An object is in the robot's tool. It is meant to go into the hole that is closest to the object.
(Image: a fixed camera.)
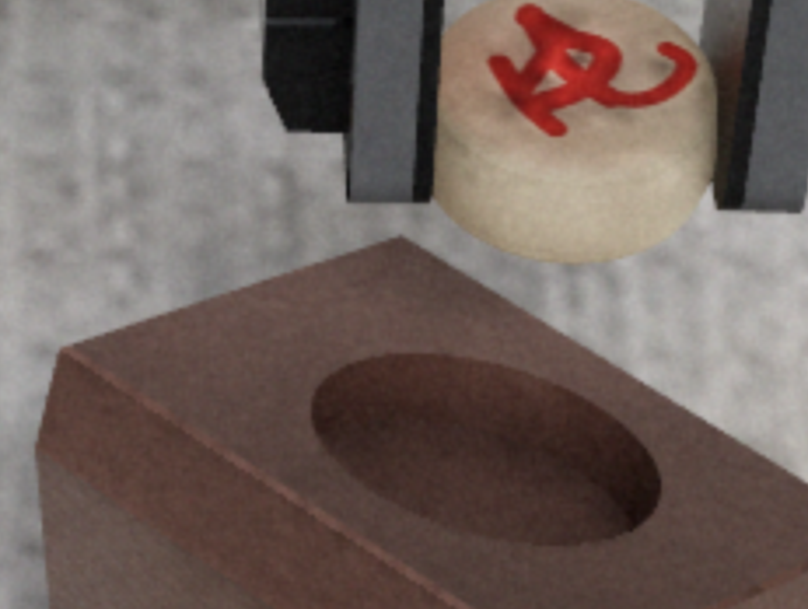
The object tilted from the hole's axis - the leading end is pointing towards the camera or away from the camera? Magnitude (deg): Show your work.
If it were straight, the object would be seen about 65° from end-on
It's seen about 48° from end-on
Its back end leans 65 - 48 = 17° towards the camera, so its leading end points away from the camera
So: away, 17°

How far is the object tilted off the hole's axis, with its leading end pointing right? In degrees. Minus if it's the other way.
+7

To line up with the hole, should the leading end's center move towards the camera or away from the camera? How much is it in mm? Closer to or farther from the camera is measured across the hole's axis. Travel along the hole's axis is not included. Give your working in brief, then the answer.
Leading end at (562, 174), hole at (486, 446)
Gap along the axis ≈ 24.8 mm
Pushed straight in, it lands at (488, 430)
Its miss has a component of 16.2 px away from the camera
Scale that way ≈ 5.56 px/mm
Offset = 16.2 / 5.56 = 2.9 mm
So: towards, 2.9 mm
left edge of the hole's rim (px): (313, 396)
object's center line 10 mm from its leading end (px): (572, 83)
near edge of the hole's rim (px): (462, 531)
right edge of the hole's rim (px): (660, 496)
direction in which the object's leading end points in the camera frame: [-0.08, 0.73, 0.68]
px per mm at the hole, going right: 11.9
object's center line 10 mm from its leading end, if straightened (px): (592, 67)
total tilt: 19°
